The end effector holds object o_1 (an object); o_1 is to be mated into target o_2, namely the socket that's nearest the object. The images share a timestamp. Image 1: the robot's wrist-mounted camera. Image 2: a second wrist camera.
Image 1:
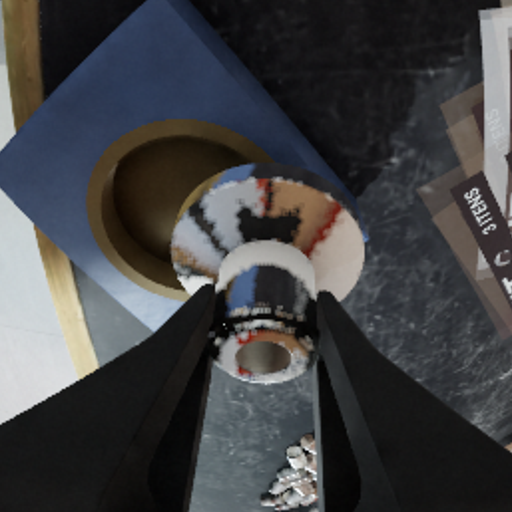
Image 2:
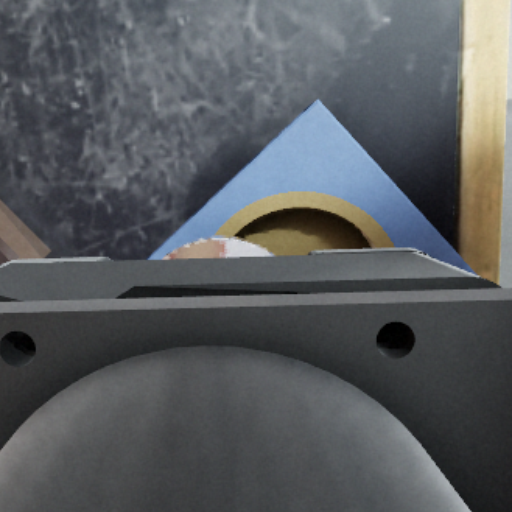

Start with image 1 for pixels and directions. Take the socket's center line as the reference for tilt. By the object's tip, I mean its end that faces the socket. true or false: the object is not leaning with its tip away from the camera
true
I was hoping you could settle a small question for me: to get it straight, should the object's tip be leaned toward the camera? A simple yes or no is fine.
No
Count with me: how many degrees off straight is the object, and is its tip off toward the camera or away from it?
5 degrees, toward the camera.
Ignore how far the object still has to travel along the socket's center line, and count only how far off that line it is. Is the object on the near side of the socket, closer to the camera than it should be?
Yes
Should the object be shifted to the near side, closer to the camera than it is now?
No
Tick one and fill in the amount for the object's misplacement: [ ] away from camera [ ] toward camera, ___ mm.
Toward camera, 7 mm
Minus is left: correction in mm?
-26 mm
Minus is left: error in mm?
26 mm
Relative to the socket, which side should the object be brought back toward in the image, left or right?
Left
